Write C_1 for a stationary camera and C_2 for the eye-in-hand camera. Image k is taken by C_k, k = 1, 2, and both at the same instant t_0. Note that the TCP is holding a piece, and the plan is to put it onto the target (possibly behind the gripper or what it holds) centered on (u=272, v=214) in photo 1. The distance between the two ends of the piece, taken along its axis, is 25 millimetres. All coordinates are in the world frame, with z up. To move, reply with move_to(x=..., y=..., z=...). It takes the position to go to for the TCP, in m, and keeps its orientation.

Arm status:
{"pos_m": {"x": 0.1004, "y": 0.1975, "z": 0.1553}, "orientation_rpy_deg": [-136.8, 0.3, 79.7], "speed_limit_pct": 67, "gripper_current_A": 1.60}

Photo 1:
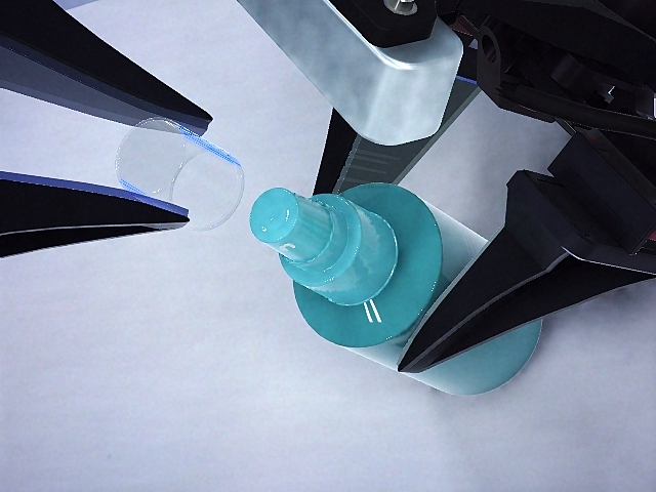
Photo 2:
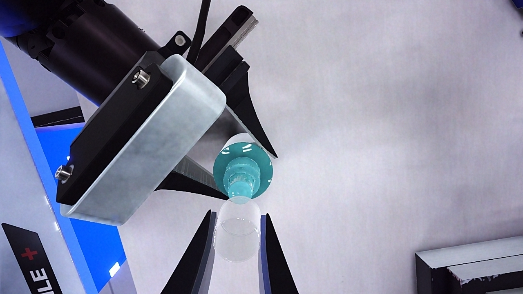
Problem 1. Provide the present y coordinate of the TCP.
0.1975 m

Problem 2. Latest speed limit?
67%

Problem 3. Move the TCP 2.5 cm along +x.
move_to(x=0.1254, y=0.1975, z=0.1553)
